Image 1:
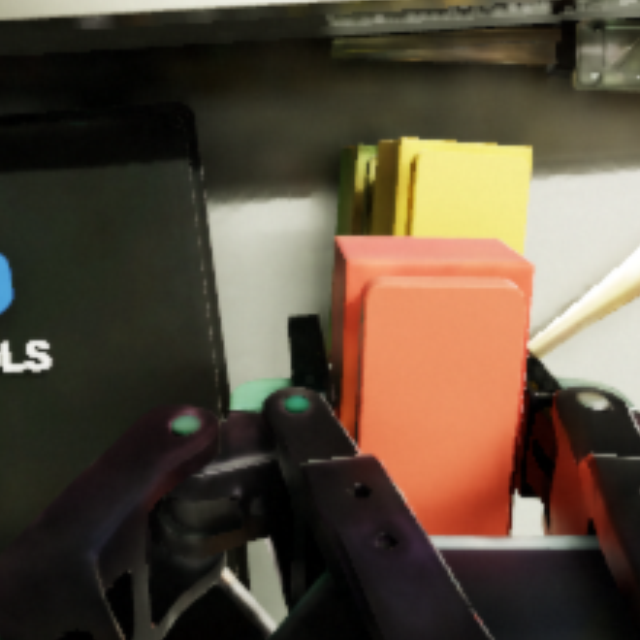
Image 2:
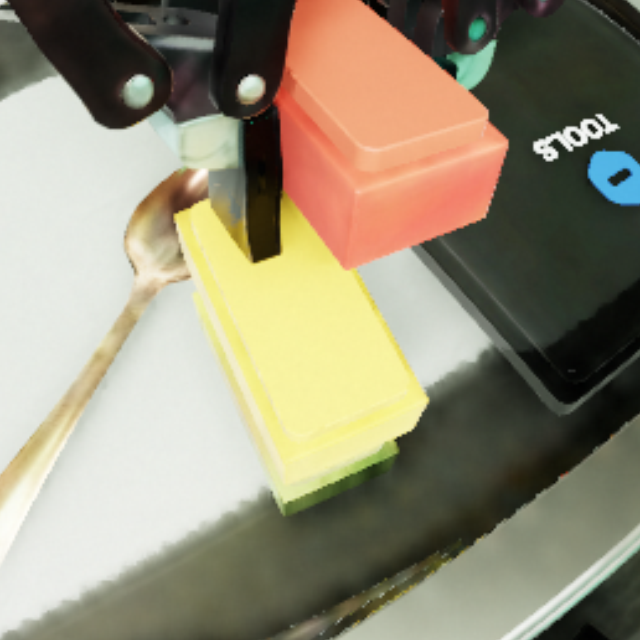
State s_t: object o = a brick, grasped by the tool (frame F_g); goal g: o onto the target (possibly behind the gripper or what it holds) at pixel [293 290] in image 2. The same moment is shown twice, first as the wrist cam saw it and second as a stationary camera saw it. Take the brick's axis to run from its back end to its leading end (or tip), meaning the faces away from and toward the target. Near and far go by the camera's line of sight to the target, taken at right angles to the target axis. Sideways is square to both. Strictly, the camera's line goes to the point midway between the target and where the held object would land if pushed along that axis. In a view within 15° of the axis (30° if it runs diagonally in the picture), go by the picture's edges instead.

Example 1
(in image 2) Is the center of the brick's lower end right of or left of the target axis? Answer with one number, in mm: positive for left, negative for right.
-5.9
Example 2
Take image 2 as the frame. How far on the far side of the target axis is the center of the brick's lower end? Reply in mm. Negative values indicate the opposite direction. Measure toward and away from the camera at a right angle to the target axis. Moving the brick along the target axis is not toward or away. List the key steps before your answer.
Image 2: leading end at (331, 142), target at (293, 290)
Image 1: leading end at (407, 388), target at (465, 281)
Let g be the gap along the axis, d the offset away from image 2's camera, and s the offset to the right in image 2
s ≈ 5.9 mm
In image 2 it looks 30.8 mm out along the axis: 0.48 g + 0.88 d - 0.04 s = 30.8
In image 1 it looks 24.4 mm across the axis (down is positive): 0.98 d - 0.2 s = 24.4
Solving: g = 16.8 mm, d = 26.1 mm
So: 26.1
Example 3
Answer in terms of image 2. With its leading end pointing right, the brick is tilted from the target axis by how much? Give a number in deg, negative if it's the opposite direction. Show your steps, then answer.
Leading end at (331, 142)
20 mm back along its center line: (340, 60)
If it were straight, that would be at (337, 72)
The difference has a component of 2.7 px right
At about 5.36 px/mm, that's 2.7 / 5.36 = 0.5 mm
Its back end leans asin(0.5 / 20) = 1° that way, so its leading end points left
So: -1
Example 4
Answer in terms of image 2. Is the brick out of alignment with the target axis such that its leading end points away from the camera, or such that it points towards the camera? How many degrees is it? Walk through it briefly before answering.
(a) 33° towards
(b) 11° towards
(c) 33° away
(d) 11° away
Leading end at (331, 142)
20 mm back along its center line: (340, 60)
If it were straight, that would be at (337, 72)
The difference has a component of 13.8 px away from the camera
At about 3.64 px/mm, that's 13.8 / 3.64 = 3.8 mm
Its back end leans asin(3.8 / 20) = 11° that way, so its leading end points towards the camera
So: b
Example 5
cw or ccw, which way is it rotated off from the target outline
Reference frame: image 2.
ccw
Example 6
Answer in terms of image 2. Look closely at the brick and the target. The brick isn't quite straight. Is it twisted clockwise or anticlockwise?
anticlockwise
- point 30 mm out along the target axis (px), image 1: (530, 305)
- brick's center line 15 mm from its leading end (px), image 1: (424, 423)
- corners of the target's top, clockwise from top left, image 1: (416, 147), (533, 156), (512, 410), (396, 406)
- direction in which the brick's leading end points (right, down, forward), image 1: [0.04, -0.19, 0.98]
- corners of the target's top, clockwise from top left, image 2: (183, 206), (295, 166), (419, 387), (290, 443)
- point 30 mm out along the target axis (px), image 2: (296, 206)
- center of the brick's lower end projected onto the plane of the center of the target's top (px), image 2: (327, 190)
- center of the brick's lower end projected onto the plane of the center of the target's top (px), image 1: (383, 366)
